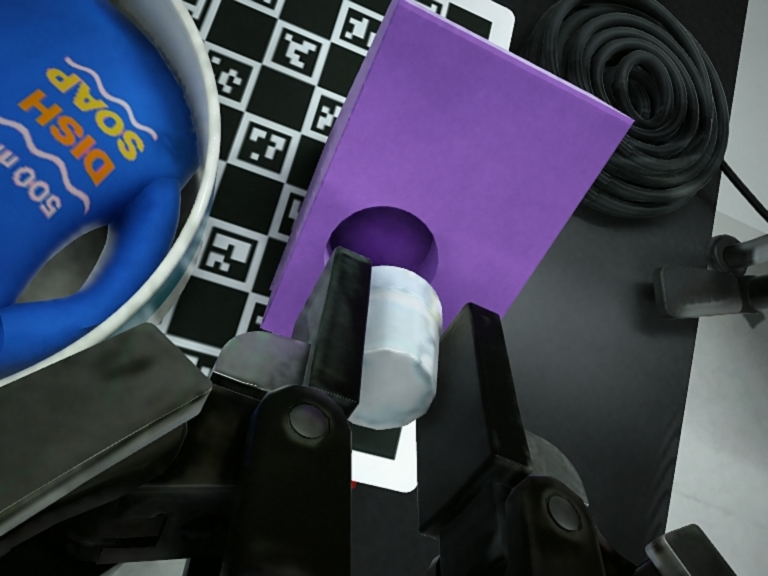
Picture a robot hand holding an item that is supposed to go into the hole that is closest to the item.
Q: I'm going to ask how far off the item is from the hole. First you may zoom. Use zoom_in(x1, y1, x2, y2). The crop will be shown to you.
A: zoom_in(250, 150, 550, 450)
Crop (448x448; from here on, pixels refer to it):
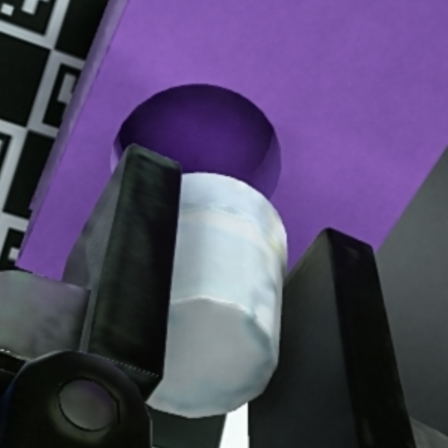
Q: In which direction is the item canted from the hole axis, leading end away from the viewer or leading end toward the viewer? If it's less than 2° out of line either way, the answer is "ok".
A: ok
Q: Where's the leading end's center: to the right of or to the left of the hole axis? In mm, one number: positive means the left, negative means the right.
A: -0.2
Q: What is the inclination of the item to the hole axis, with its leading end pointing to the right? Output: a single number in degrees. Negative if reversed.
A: 1
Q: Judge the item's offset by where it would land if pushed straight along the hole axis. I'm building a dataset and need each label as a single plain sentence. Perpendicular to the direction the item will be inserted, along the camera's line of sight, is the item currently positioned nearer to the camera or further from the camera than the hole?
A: It is positioned further from the camera.
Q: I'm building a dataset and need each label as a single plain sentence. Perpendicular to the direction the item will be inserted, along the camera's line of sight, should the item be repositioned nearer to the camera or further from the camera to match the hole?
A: It should be repositioned nearer to the camera.
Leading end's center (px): (198, 247)
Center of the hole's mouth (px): (196, 164)
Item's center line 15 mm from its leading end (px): (198, 313)
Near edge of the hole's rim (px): (194, 83)
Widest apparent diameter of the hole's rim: 171 px
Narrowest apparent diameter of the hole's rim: 153 px
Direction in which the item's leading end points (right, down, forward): [0.00, -0.51, 0.86]
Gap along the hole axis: 19.0 mm
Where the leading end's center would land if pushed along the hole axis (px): (197, 184)
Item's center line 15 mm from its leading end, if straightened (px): (200, 312)
